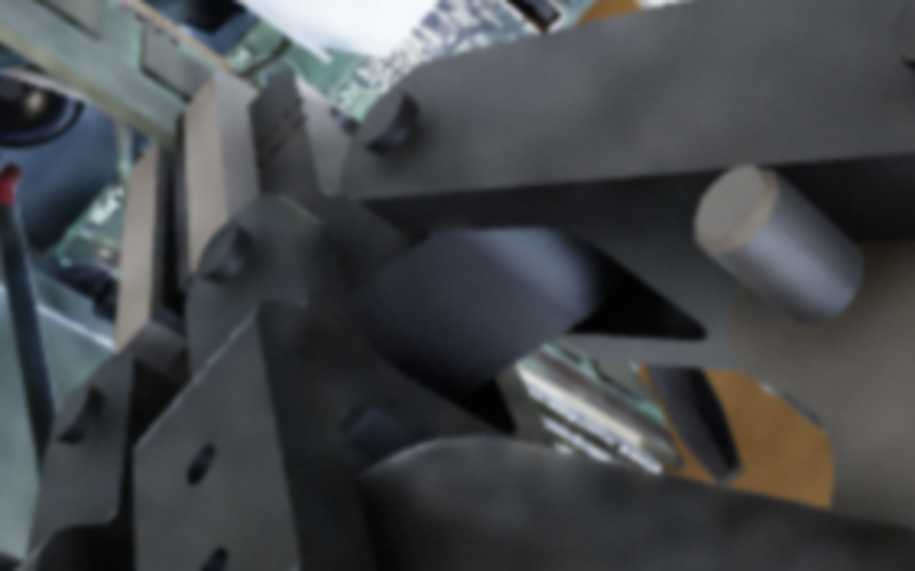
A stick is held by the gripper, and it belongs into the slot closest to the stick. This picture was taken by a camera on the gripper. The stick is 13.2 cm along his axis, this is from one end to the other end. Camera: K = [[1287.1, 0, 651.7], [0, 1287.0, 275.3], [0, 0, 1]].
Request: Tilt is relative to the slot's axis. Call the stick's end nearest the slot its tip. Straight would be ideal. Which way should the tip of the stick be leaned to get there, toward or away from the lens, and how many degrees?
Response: Away from the lens, 2°
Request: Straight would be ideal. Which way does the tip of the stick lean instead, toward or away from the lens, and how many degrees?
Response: Toward the lens, 2°
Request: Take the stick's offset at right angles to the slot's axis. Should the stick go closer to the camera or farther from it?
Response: Closer
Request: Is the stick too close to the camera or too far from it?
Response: Too far
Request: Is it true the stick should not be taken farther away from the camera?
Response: Yes
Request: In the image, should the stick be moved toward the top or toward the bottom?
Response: Top
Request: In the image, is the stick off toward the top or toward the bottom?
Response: Bottom
